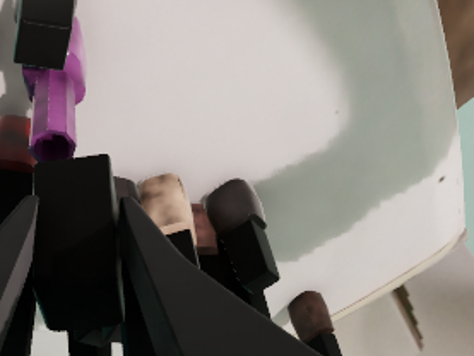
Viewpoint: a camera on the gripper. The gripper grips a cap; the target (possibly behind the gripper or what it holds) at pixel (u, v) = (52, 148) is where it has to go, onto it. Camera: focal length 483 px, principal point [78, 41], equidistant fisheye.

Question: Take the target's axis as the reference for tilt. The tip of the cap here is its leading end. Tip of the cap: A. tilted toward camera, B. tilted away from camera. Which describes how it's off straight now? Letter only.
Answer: B

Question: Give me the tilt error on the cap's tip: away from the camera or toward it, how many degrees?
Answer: Away from the camera, 4.7°

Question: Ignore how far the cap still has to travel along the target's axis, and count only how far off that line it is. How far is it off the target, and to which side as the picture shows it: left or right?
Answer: 7.0 mm to the right

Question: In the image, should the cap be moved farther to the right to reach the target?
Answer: No

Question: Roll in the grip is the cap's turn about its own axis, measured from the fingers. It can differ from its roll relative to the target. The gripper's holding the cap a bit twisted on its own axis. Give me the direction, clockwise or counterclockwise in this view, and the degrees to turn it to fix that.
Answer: Clockwise, 9.8°

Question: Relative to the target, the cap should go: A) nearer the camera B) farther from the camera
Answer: B

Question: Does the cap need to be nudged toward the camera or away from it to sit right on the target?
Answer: Away from it
